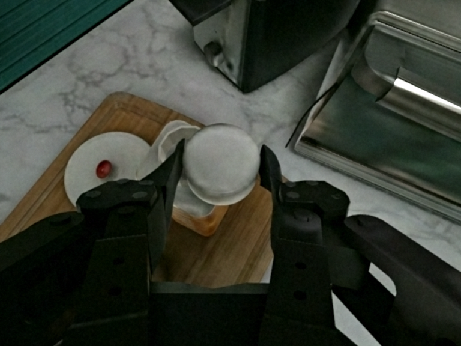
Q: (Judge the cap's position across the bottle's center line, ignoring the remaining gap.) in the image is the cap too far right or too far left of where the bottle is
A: too far right

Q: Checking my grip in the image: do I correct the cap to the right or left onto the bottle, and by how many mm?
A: Left, 19.1 mm

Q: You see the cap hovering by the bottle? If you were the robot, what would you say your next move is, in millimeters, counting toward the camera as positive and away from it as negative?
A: -16.0 mm
